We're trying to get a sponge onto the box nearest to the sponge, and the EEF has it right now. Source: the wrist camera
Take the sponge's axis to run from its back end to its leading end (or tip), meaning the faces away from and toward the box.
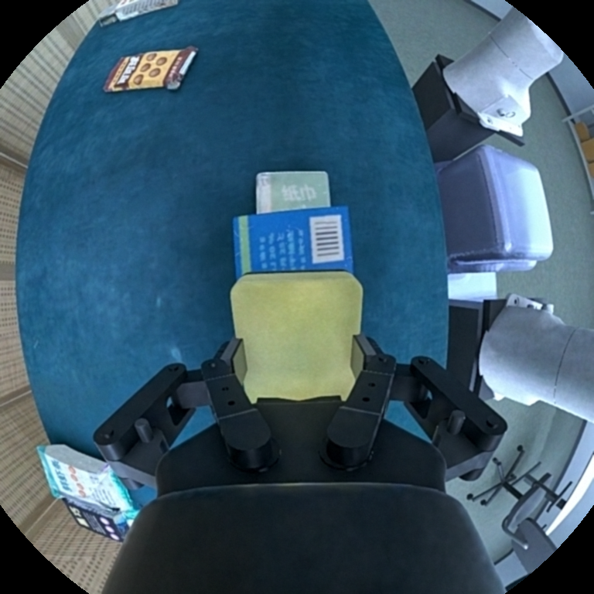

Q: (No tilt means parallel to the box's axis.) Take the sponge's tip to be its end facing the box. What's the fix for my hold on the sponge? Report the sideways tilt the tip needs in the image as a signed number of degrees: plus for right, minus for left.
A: -5°
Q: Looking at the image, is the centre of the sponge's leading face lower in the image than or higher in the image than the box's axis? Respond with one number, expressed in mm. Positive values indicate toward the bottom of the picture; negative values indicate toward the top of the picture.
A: 0.1
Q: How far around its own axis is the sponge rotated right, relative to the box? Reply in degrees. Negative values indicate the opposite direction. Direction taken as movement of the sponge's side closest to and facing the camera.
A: 2
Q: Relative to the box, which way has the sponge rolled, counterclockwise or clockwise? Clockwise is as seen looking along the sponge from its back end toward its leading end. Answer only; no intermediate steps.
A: clockwise
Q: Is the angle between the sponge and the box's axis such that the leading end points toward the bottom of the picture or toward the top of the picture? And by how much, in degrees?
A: 16 degrees up
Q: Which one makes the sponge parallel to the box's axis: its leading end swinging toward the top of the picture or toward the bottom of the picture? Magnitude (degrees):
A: 16 degrees down
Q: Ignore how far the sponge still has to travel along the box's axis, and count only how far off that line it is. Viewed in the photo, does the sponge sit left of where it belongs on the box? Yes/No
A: Yes
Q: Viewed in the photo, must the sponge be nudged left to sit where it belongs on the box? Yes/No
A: No
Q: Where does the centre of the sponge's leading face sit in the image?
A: (298, 347)
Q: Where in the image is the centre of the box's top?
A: (301, 335)
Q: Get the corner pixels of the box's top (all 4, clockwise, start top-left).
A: (232, 211), (348, 205), (358, 433), (258, 447)
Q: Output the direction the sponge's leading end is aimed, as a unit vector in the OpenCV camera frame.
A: [-0.01, -0.32, 0.95]
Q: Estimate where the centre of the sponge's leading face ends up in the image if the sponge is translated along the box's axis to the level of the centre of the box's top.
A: (293, 335)
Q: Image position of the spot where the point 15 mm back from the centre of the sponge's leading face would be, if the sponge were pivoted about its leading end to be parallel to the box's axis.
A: (300, 352)
